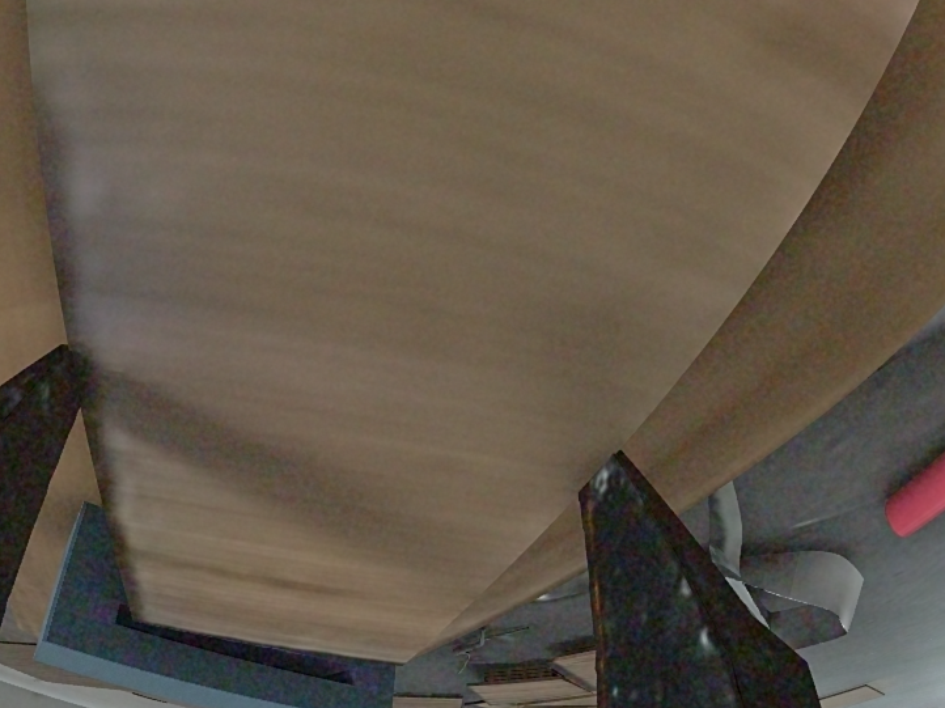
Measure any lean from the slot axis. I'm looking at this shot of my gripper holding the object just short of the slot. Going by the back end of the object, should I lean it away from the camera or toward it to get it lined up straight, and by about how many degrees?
Away from the camera, 14°
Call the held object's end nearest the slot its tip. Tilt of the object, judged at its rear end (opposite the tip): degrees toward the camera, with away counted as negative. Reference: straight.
14°
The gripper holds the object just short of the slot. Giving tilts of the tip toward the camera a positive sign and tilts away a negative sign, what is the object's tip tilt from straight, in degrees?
-14°
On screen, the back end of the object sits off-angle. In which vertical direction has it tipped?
Up
